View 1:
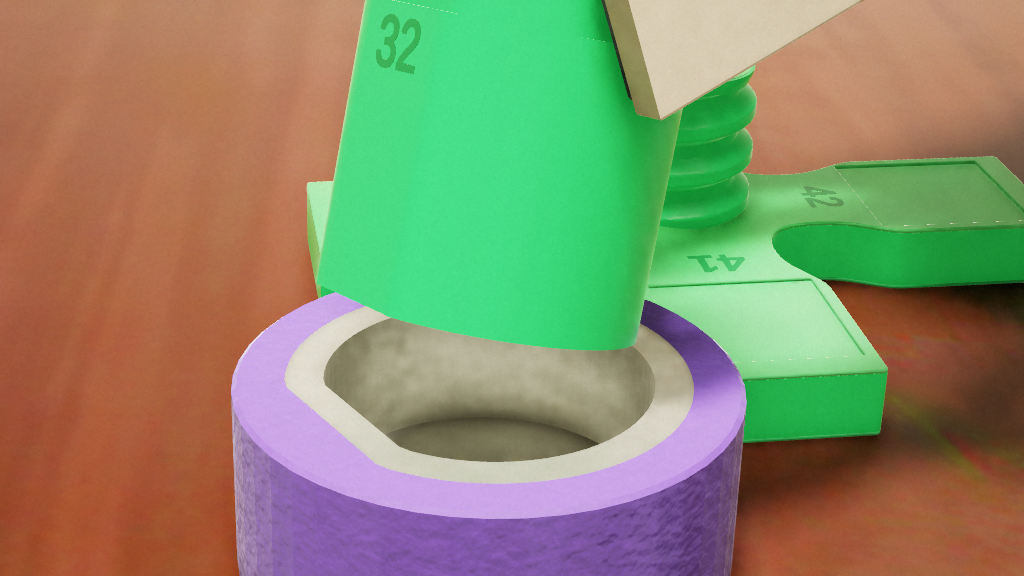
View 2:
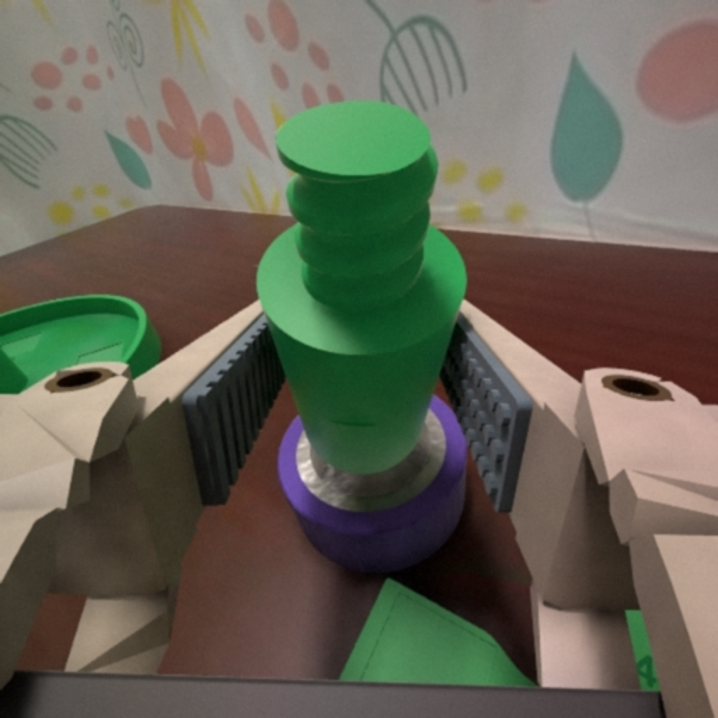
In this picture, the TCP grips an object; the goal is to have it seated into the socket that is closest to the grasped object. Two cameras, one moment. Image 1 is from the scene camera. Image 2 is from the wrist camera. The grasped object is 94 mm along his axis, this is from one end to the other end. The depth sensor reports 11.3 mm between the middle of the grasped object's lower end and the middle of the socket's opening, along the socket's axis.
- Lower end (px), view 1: (476, 309)
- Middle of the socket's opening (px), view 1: (489, 377)
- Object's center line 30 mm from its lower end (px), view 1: (519, 80)
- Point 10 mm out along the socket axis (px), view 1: (491, 309)
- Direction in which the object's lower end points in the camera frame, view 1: [-0.19, 0.97, 0.14]
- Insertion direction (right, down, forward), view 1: [-0.03, 0.90, 0.43]
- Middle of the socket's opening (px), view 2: (369, 441)
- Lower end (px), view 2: (363, 414)
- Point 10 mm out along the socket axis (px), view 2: (365, 422)
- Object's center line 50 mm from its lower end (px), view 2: (361, 323)
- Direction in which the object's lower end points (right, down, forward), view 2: [0.02, 0.56, 0.83]
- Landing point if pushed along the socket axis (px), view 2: (367, 435)
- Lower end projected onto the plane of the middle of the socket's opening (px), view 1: (474, 386)

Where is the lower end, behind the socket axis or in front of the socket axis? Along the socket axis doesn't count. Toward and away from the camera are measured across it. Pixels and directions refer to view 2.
Behind

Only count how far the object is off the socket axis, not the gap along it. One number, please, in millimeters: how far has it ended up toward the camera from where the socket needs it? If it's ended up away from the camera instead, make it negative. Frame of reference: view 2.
-3.2 mm

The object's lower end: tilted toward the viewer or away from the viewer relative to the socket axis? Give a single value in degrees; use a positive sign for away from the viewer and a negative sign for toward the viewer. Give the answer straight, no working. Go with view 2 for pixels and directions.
19

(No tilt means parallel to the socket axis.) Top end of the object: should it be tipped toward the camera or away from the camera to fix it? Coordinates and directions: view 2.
away

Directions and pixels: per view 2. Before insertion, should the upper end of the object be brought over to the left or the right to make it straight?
left

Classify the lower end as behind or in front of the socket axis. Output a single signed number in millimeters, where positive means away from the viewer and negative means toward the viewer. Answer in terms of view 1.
-2.6

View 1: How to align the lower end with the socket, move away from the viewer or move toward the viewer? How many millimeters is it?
Away, 2.6 mm
